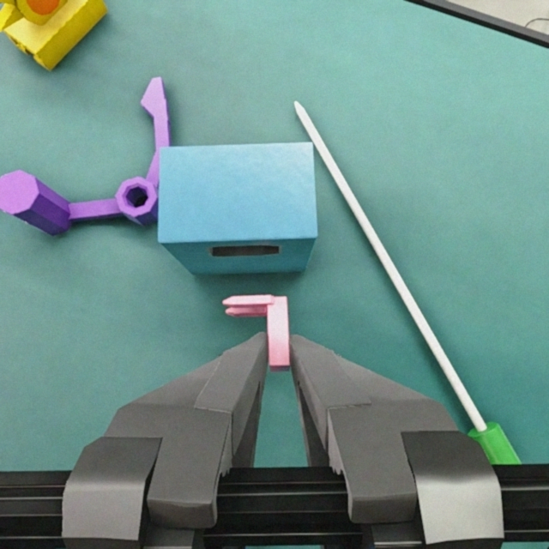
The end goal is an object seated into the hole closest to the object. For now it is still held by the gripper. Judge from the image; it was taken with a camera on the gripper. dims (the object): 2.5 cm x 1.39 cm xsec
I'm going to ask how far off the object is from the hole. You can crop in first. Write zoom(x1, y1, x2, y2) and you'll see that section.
zoom(150, 220, 320, 390)
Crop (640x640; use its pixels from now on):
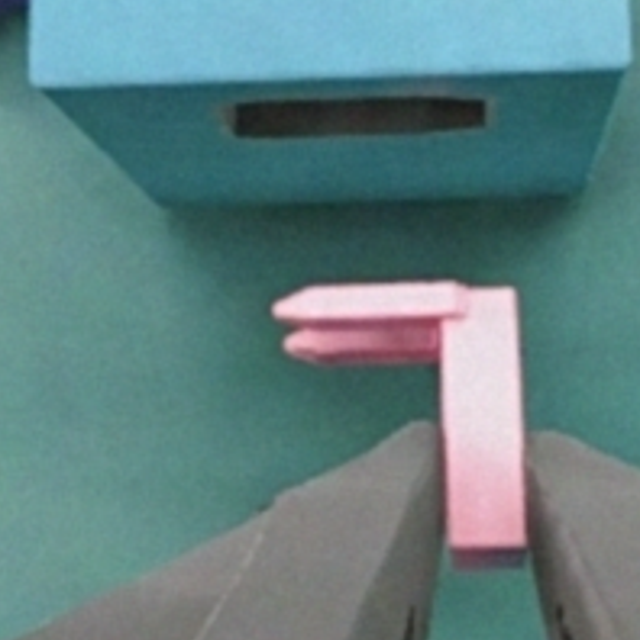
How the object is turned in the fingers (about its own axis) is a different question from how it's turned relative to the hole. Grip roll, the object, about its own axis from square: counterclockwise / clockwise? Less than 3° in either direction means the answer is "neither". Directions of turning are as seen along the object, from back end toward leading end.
neither
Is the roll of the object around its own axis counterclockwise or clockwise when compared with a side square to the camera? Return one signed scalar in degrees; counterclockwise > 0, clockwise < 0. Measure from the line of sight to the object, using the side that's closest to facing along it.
+2
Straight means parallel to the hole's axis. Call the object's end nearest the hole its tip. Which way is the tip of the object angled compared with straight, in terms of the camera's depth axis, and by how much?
Away from the camera, 16°
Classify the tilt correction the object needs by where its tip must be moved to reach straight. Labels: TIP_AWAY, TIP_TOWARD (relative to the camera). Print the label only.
TIP_TOWARD
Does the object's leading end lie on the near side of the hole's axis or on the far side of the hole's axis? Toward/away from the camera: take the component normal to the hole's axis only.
far side
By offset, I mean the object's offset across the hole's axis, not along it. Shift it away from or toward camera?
Toward
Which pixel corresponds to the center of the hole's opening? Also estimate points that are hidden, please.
(355, 117)
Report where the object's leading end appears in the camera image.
(397, 310)
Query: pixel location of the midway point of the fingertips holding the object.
(483, 457)
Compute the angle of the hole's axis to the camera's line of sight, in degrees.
75°
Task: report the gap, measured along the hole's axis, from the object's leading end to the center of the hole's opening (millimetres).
19 mm
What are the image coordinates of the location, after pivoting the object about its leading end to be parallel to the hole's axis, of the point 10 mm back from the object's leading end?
(399, 403)
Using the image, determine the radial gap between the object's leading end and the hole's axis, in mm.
10 mm
